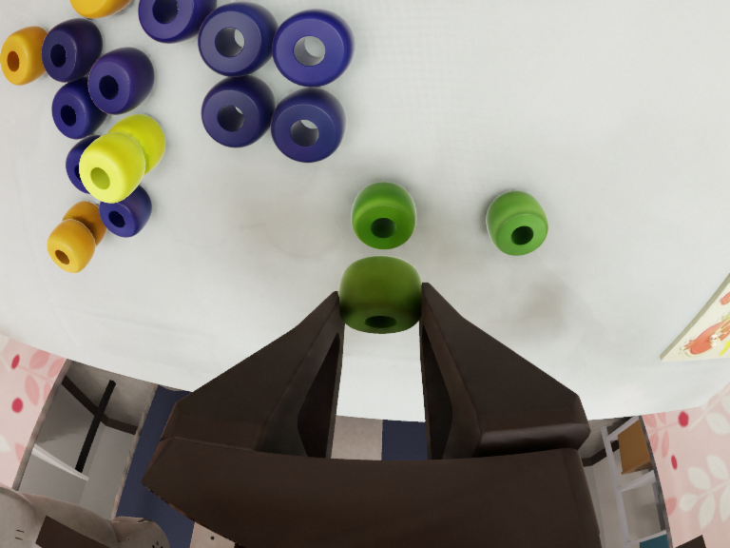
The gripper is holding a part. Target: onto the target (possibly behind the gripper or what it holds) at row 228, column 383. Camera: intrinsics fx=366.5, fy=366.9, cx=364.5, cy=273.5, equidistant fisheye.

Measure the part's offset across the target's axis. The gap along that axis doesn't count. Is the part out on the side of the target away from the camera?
No
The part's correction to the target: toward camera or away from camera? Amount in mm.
Away from camera, 4 mm.
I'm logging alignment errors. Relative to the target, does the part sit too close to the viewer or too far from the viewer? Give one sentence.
It sits too close to the viewer.
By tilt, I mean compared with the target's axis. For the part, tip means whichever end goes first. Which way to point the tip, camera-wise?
Away from the camera.
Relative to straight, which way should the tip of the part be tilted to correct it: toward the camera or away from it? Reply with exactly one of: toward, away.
away
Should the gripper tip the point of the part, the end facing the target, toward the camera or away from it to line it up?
Away from it
